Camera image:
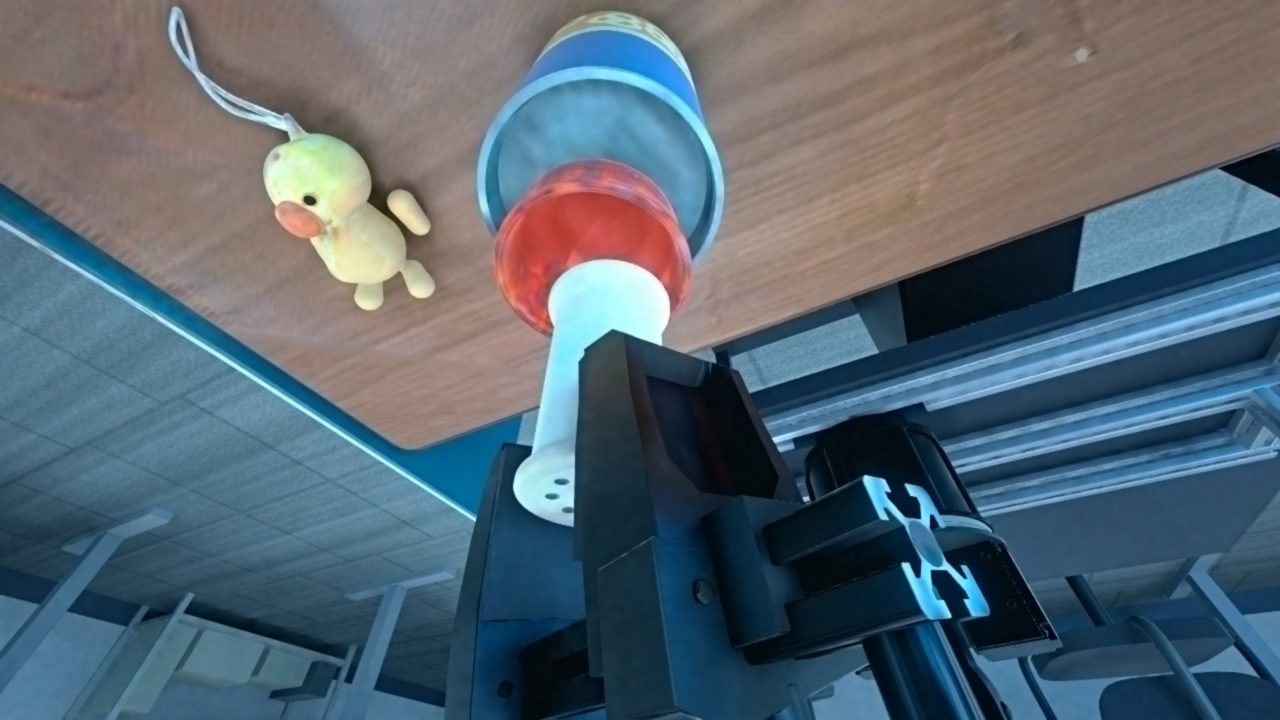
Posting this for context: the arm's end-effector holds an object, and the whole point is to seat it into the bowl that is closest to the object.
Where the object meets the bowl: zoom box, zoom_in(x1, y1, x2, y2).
zoom_in(410, 140, 780, 510)
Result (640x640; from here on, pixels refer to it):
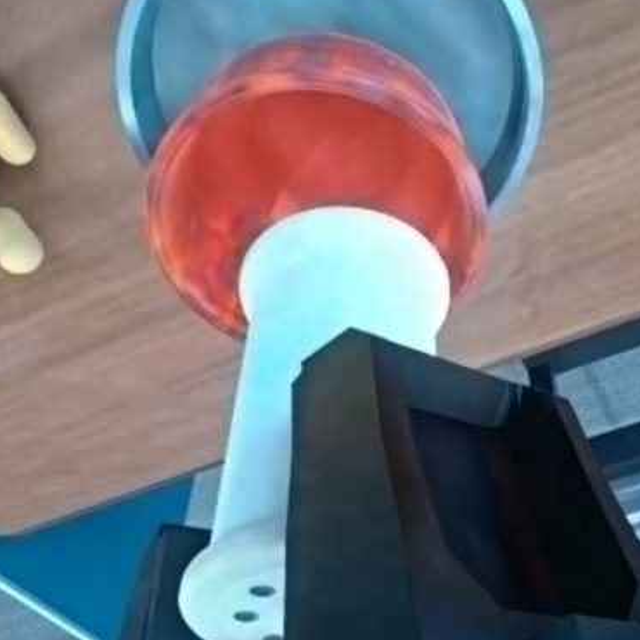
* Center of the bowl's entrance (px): (317, 239)
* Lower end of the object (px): (345, 290)
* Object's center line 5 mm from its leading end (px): (343, 315)
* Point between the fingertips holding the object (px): (309, 468)
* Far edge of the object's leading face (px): (337, 361)
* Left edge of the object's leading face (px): (240, 280)
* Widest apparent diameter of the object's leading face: 210 px
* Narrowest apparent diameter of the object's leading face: 155 px
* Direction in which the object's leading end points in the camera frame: [0.00, -0.75, 0.66]
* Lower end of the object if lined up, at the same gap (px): (315, 252)
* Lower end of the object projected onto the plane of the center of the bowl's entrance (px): (346, 278)
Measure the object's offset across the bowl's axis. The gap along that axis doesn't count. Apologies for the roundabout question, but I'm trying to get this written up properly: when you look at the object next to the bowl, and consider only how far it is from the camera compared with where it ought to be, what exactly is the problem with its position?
It's too far from the camera
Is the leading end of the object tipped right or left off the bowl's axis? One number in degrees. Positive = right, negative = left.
0
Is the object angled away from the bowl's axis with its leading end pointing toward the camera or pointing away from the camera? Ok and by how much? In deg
Toward, 4°
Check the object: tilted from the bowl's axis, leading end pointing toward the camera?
Yes
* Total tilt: 4°
